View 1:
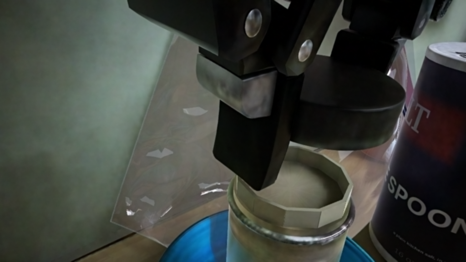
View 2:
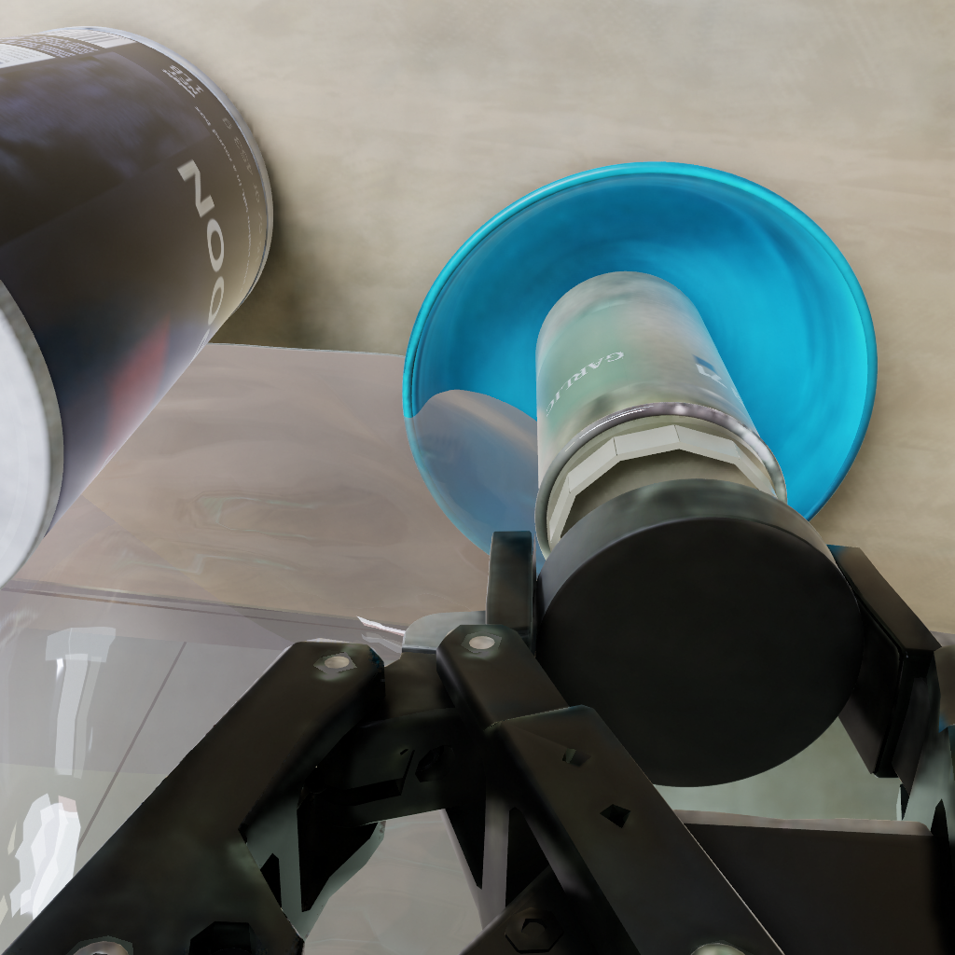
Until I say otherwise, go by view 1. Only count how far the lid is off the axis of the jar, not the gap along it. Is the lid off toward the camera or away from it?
toward
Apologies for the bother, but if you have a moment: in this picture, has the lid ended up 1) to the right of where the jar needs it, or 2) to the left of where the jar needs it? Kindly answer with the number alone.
1
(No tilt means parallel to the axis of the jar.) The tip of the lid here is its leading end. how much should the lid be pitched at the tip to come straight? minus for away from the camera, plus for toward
+2.6°
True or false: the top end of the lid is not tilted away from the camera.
True
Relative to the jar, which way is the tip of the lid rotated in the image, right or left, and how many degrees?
Left, 3.3 degrees
